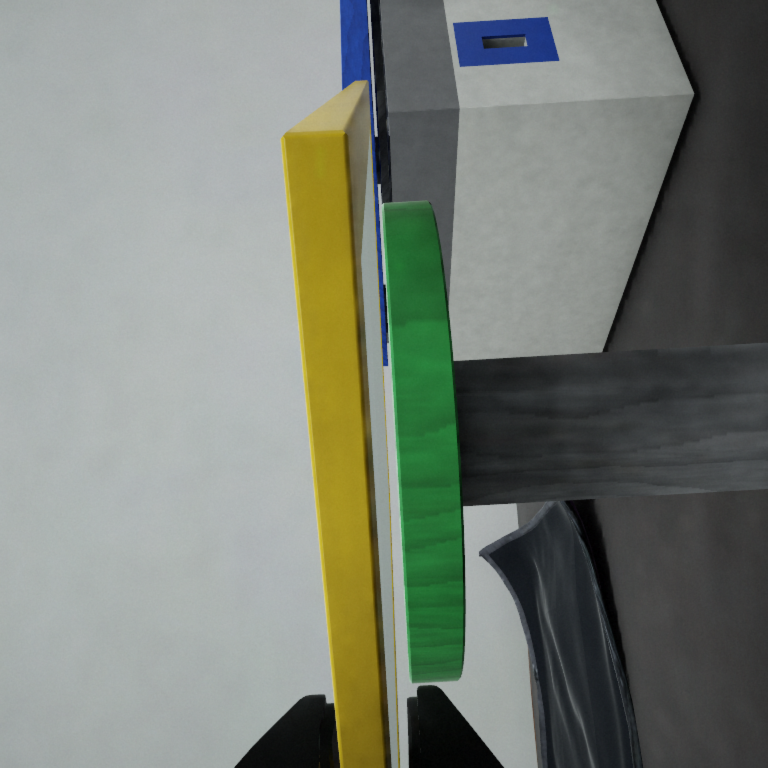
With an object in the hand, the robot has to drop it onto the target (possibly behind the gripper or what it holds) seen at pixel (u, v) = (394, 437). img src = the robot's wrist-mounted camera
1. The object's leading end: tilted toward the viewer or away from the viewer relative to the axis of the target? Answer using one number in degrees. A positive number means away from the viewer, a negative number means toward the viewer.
0
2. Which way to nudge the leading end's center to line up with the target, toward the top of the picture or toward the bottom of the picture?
up
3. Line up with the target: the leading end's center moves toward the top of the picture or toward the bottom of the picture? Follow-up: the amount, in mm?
up, 1.2 mm
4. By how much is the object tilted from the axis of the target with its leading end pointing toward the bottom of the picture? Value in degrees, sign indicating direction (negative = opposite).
1
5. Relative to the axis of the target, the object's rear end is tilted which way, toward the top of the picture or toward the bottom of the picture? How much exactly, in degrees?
up, 1°
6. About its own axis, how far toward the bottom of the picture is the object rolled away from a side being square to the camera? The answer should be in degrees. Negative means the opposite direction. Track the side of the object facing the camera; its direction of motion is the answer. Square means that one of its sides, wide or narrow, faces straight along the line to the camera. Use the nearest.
27
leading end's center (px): [384, 446]
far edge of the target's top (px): [394, 438]
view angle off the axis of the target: 90°
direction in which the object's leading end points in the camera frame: [1.00, -0.05, -0.01]
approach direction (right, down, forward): [1.00, -0.06, -0.01]
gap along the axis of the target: 1.8 mm
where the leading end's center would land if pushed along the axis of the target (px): [395, 445]
